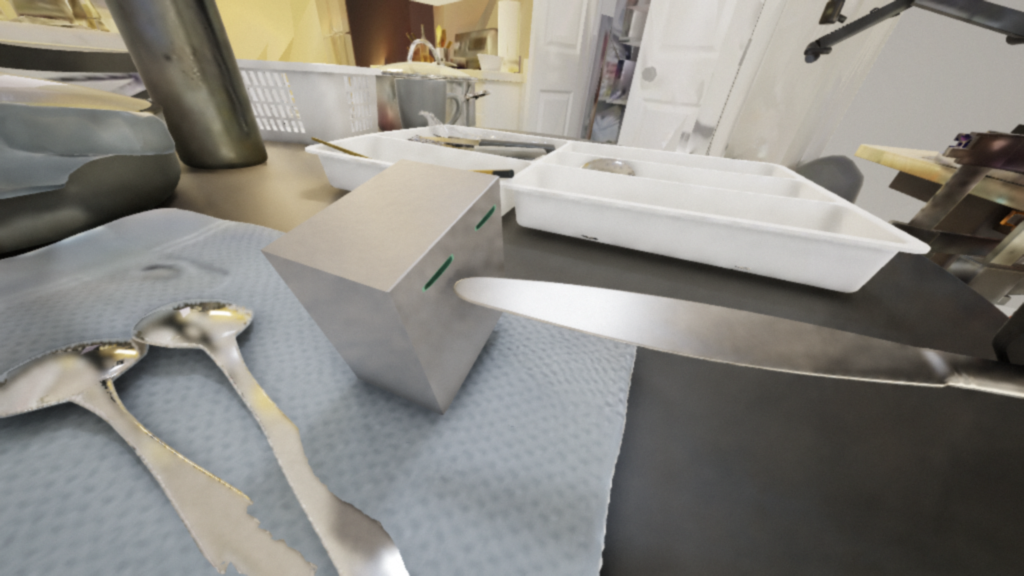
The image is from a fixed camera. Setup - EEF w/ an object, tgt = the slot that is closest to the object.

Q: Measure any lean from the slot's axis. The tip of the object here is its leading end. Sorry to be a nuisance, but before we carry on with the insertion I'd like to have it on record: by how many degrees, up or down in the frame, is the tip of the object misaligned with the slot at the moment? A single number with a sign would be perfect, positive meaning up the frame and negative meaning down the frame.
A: -7°
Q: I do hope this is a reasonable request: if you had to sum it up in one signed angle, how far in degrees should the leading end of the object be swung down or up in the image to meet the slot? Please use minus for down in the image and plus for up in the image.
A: +7°
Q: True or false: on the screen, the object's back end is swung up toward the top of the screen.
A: True
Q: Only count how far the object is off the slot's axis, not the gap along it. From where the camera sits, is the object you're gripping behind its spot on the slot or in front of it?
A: Behind
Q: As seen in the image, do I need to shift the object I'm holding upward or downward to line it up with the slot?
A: upward
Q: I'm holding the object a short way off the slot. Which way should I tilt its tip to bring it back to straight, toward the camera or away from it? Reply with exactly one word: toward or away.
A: away
